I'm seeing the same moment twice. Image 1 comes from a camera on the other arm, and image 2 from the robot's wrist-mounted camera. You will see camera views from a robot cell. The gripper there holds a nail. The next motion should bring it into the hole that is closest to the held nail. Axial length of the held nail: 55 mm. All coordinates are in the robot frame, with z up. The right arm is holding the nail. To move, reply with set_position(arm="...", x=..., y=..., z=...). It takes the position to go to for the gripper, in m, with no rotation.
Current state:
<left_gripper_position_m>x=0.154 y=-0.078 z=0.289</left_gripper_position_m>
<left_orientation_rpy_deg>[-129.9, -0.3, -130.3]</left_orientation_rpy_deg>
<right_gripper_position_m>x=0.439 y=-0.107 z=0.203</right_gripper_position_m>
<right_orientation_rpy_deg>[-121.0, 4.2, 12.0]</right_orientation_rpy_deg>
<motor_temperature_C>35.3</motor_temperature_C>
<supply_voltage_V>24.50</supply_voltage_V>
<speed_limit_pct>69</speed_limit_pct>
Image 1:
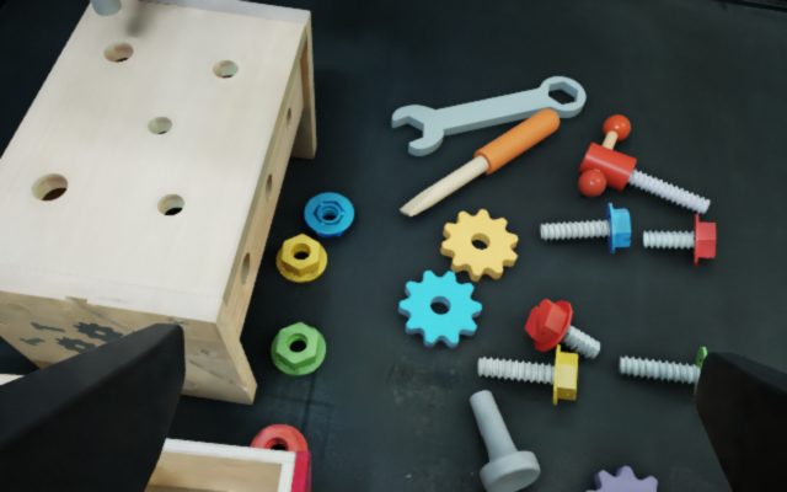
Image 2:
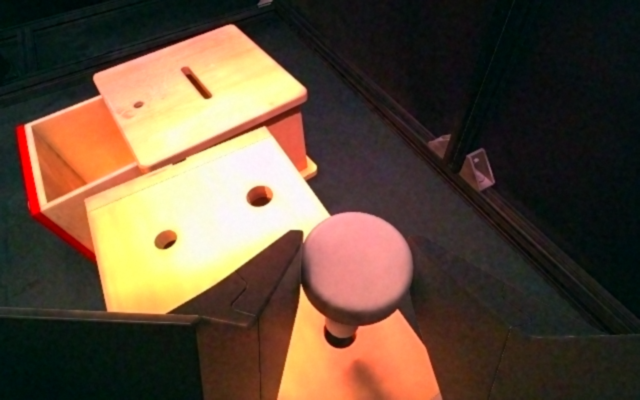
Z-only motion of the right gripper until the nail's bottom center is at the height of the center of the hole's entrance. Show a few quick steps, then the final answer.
Now at x=0.439 y=-0.107 z=0.203
Move by x=0.000 y=0.000 z=-0.027
x: 0.439 + 0.000 = 0.439
y: -0.107 + 0.000 = -0.107
z: 0.203 - 0.027 = 0.176
=> set_position(arm="right", x=0.439, y=-0.107, z=0.176)

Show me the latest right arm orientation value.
[-121.0, 4.2, 12.0]

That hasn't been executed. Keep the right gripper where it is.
set_position(arm="right", x=0.439, y=-0.107, z=0.203)
